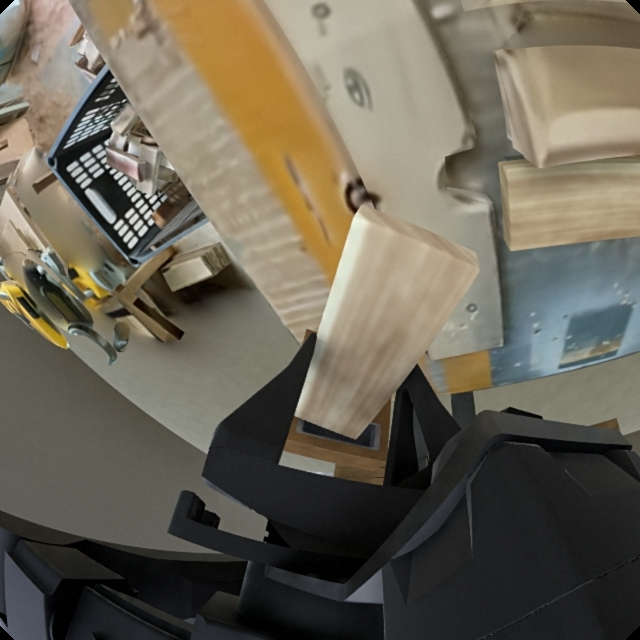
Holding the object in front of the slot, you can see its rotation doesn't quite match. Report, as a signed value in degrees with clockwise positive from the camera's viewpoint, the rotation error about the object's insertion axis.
+9 degrees
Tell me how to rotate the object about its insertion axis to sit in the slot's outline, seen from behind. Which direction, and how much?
Counterclockwise, 9 degrees
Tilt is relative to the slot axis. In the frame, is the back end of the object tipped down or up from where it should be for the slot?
up
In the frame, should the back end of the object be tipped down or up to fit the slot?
down
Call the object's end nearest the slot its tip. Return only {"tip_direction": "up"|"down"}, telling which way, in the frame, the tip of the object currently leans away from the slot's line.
{"tip_direction": "down"}
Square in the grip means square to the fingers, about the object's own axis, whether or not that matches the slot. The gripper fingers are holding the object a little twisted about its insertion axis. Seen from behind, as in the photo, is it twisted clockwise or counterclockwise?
Clockwise
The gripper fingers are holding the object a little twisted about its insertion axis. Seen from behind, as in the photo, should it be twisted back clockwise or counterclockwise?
Counterclockwise
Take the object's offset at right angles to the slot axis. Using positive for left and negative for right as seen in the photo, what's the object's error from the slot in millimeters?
+9.9 mm
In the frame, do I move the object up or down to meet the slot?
down
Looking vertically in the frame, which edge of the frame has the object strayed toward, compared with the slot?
The top edge
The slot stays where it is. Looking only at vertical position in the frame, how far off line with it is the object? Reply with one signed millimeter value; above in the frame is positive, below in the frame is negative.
+5.3 mm
